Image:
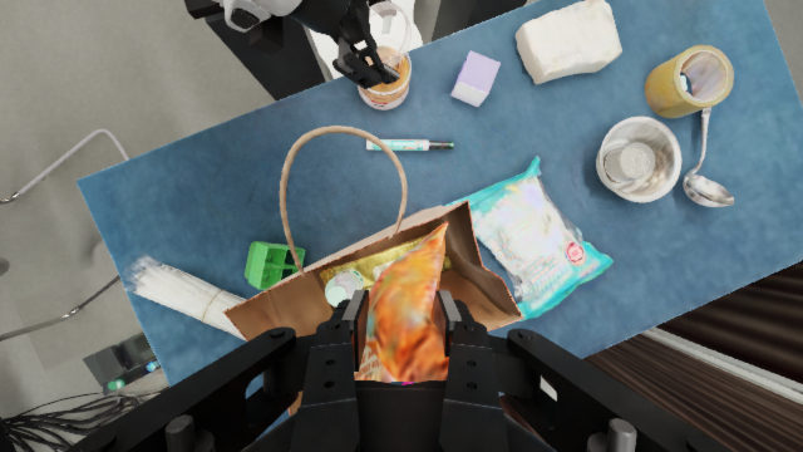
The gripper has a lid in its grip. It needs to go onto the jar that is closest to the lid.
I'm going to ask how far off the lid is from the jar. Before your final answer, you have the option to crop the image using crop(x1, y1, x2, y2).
crop(310, 0, 480, 170)
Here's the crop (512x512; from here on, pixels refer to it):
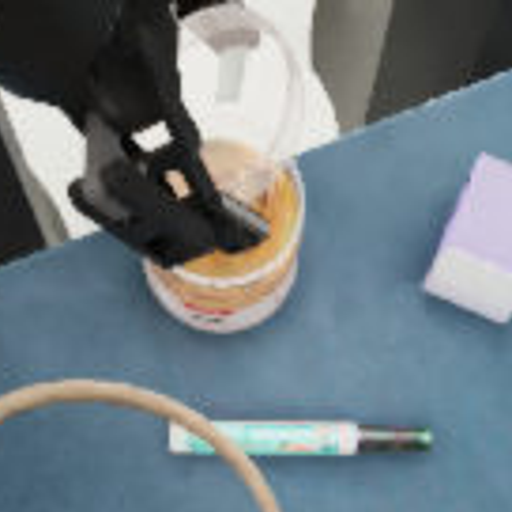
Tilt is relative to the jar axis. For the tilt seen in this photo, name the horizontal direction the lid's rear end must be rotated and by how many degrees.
Right, 27°
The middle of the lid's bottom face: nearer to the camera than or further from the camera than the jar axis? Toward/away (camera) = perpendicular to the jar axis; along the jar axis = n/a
further
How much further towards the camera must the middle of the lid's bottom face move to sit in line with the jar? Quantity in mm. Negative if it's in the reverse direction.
+20.6
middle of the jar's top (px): x=219, y=196
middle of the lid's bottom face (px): x=220, y=123
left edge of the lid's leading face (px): x=141, y=147
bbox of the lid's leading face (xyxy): [141, 25, 305, 219]
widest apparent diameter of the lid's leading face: 204 px
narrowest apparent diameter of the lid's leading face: 152 px
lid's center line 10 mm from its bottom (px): x=209, y=111
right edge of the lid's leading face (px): x=305, y=98
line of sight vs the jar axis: 28°
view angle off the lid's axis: 40°
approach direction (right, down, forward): [-0.05, 0.00, 1.00]
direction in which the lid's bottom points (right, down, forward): [0.41, -0.02, 0.91]
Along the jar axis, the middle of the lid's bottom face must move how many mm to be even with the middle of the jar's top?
Unclear from this far: about 0 to 49 mm. A closer look would settle it.
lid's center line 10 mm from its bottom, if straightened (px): x=219, y=109
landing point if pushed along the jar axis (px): x=220, y=153
